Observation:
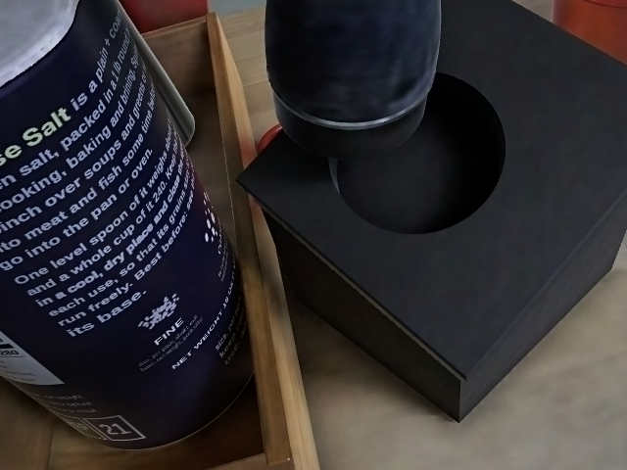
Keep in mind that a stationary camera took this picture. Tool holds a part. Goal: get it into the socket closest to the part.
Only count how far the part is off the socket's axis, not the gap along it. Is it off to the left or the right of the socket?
left

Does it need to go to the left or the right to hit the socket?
right

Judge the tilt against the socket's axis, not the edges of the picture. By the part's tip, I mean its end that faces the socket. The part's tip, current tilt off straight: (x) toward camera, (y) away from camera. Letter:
x

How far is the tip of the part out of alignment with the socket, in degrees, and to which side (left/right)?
12 degrees, left

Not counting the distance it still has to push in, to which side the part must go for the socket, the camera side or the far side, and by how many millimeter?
To the camera side, 14.7 mm.

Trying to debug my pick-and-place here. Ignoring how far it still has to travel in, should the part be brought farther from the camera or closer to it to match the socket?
Closer

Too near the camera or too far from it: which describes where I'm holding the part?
Too far from it.
